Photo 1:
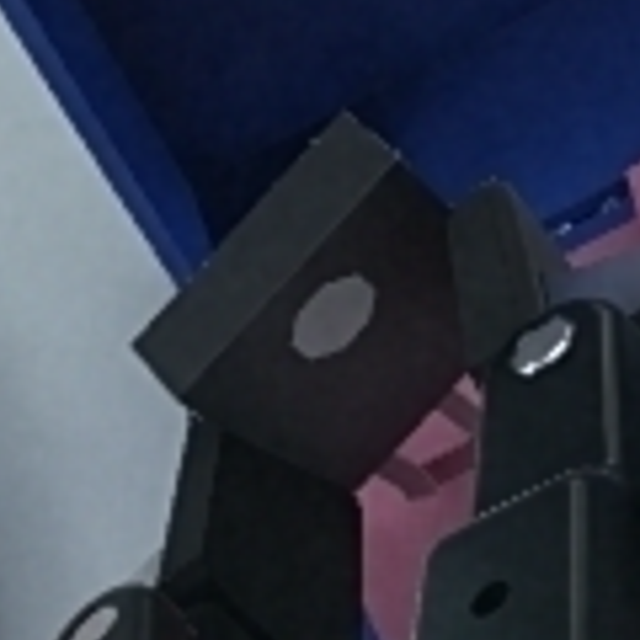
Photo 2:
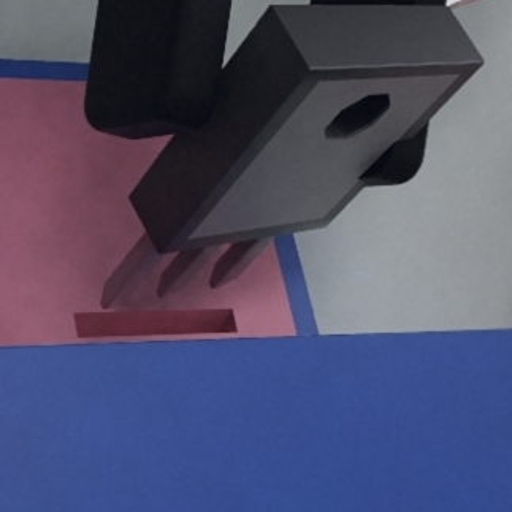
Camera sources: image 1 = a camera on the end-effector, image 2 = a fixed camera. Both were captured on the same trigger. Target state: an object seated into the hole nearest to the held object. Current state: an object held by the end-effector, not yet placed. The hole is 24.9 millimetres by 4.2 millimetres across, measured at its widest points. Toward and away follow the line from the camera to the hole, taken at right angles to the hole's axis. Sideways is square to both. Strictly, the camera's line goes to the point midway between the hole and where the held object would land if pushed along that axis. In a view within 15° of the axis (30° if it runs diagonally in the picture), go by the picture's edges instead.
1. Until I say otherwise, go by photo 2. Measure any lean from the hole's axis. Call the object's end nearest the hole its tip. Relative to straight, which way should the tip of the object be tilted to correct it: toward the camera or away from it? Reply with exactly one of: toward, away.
away
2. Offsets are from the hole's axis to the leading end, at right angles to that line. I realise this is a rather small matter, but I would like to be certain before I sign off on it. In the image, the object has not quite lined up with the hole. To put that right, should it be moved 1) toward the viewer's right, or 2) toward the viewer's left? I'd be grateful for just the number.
1
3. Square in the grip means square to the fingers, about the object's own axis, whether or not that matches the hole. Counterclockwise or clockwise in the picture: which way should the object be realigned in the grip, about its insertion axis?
clockwise
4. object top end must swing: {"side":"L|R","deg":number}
{"side":"L","deg":7}
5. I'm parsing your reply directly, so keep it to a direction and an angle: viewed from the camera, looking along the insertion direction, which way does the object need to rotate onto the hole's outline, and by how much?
clockwise 16°
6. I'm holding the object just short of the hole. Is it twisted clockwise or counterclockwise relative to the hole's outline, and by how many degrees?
Counterclockwise, 16 degrees.
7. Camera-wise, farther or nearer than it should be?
Farther
